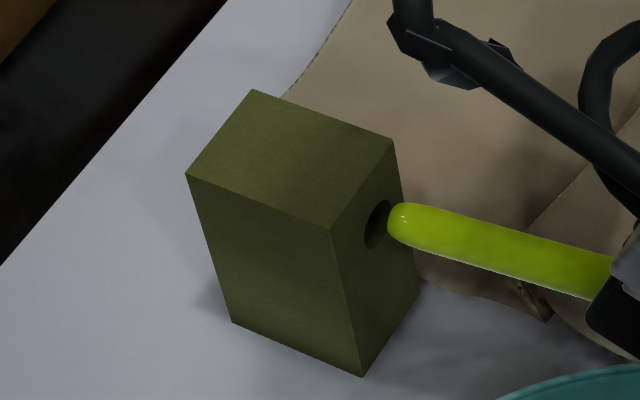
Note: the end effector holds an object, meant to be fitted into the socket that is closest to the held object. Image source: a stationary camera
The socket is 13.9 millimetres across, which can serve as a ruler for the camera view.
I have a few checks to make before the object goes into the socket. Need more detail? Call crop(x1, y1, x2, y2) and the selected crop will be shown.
crop(320, 100, 520, 300)
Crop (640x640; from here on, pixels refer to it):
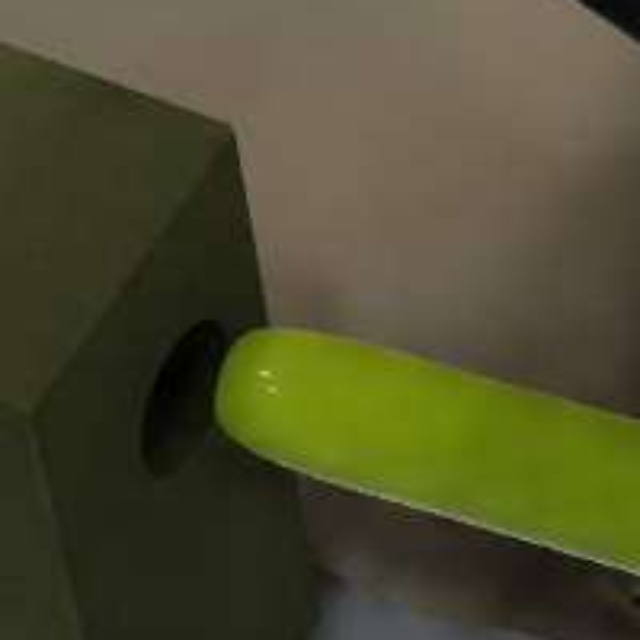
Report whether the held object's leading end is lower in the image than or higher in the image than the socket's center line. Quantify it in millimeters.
higher, 3 mm
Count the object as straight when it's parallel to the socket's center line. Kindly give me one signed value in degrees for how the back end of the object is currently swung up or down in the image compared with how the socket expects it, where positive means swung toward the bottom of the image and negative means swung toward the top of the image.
-4.5°
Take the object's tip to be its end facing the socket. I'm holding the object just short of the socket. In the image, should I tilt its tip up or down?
Up
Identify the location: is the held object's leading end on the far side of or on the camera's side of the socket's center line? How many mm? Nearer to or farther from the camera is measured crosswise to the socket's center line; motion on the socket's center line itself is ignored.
camera's side, 4 mm
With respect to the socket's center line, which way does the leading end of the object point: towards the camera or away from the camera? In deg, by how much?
towards, 1.9°
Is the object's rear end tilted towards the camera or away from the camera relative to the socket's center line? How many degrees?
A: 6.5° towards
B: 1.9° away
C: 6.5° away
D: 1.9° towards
B
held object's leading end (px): (232, 379)
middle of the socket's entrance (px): (184, 398)
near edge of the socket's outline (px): (152, 386)
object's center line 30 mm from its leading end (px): (568, 475)
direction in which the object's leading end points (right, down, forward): [-0.88, -0.25, 0.40]
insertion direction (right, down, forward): [-0.84, -0.32, 0.43]
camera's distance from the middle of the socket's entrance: 49.1 cm
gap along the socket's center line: 5 mm
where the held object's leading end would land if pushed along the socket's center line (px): (180, 358)
